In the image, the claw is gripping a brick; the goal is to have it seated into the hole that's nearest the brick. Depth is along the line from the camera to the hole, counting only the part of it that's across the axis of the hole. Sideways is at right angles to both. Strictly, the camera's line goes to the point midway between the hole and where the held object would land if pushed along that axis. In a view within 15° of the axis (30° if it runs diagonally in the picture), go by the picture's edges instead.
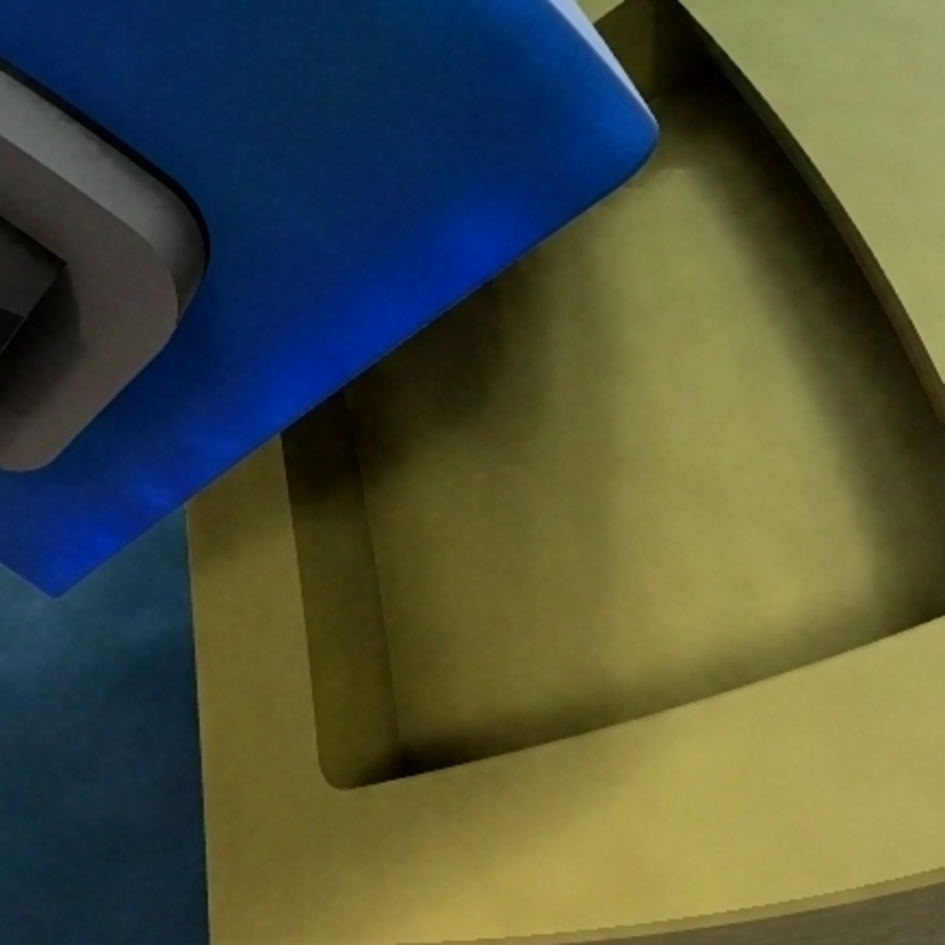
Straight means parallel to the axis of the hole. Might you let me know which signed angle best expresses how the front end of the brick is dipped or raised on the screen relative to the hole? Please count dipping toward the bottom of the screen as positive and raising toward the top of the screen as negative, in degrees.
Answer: +11.0°

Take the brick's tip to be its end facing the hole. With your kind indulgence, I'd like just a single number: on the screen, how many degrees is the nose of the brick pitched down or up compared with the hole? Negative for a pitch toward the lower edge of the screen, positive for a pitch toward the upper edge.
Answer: -11.0°

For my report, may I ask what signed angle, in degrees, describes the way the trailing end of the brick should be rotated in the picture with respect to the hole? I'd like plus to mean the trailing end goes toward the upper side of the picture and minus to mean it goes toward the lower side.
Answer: -11.0°

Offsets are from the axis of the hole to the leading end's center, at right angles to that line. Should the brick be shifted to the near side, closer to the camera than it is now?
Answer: Yes

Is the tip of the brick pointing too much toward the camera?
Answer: Yes
